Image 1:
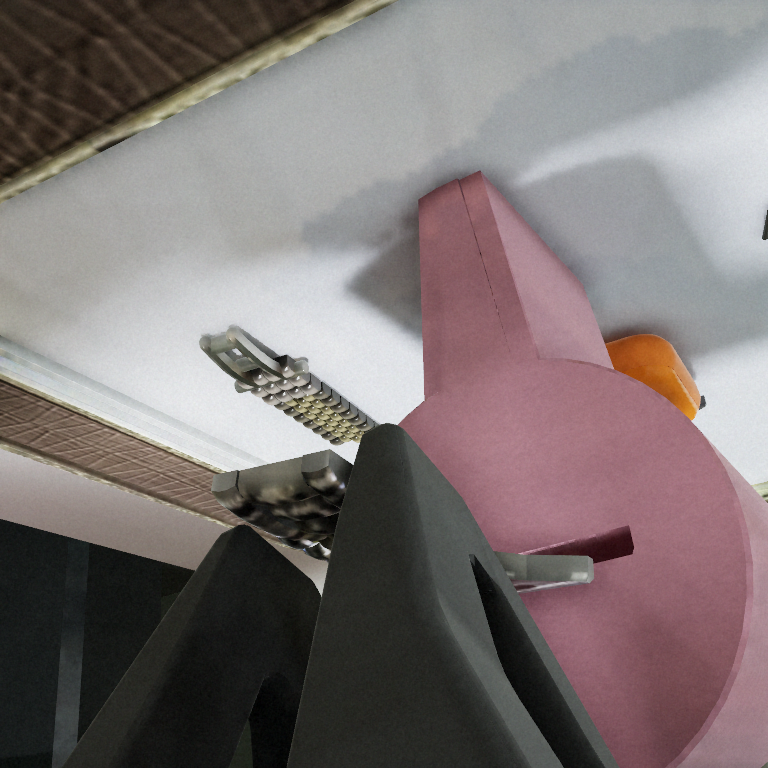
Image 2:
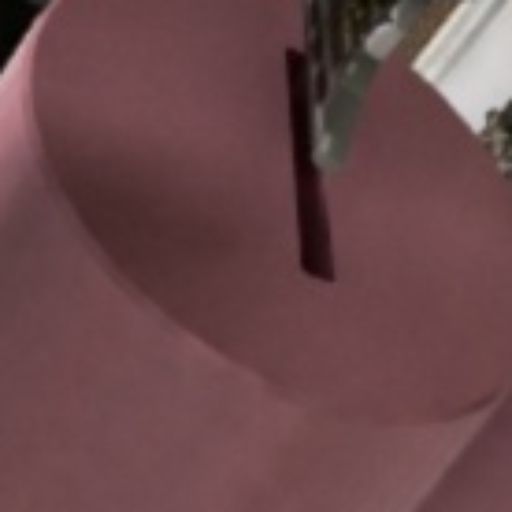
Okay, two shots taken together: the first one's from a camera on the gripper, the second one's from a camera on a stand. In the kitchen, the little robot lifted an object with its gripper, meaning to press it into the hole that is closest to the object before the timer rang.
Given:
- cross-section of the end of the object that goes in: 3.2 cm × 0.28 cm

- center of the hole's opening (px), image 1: (509, 569)
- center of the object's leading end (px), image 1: (472, 590)
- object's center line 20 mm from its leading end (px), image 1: (367, 540)
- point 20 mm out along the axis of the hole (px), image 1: (429, 539)
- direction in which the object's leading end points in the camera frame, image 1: [0.62, 0.42, 0.66]
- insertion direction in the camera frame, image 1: [0.55, 0.33, 0.77]
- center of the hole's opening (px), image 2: (307, 149)
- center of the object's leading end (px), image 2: (314, 72)
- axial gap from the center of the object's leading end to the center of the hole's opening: 6.9 mm
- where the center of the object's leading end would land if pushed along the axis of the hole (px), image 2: (278, 124)
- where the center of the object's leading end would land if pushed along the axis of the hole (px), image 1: (498, 598)
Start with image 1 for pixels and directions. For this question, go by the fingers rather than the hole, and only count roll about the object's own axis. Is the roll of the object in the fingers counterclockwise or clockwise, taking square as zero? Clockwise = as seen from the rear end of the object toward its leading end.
clockwise
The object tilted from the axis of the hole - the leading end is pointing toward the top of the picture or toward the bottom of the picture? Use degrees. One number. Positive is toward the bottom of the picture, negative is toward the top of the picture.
+4.3
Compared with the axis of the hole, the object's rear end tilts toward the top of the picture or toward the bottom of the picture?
up
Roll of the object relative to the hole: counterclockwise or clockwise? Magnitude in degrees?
clockwise, 5.7°
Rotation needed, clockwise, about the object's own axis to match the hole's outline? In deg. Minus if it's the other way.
-5.7
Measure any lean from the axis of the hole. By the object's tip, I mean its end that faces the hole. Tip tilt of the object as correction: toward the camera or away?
As correction, the tip should be tilted 7.7° away from the camera.
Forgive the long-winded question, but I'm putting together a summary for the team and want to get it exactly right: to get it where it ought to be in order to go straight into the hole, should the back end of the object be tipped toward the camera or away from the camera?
Toward
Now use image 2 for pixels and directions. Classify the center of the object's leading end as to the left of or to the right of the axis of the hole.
left
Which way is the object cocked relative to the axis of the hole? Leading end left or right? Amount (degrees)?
left, 4.8°
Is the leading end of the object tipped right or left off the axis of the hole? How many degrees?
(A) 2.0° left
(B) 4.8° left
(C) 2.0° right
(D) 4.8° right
B
